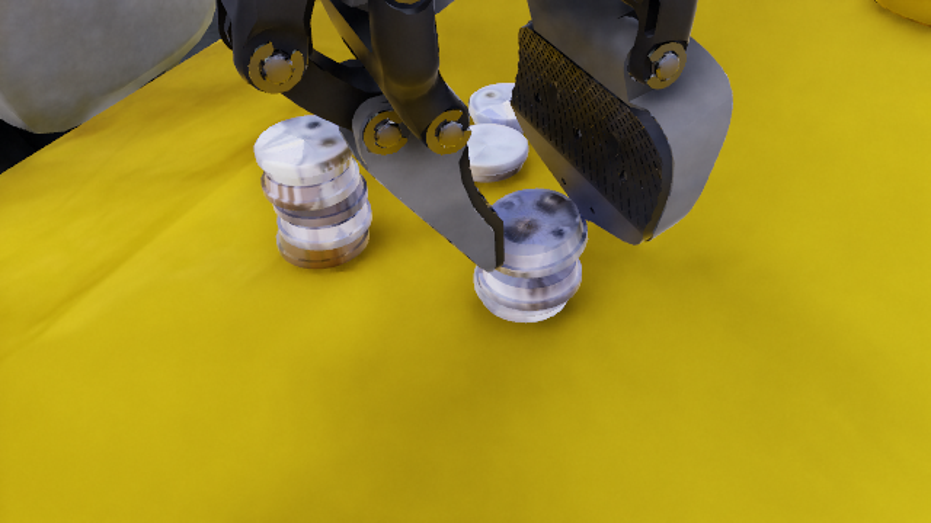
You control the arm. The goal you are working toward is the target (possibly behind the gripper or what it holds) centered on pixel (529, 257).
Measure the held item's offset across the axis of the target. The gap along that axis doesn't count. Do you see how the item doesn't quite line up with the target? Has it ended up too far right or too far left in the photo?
It's ended up too far right.

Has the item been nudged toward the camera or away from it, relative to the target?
Toward it

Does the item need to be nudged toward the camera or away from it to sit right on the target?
Away from it

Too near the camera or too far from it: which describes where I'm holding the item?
Too near the camera.

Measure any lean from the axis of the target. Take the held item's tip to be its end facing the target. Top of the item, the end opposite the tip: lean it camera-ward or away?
Away

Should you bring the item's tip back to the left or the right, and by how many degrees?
The left, 7°

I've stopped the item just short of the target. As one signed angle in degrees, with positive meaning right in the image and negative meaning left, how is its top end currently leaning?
-7°

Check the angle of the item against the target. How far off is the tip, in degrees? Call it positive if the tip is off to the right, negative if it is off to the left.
+7°
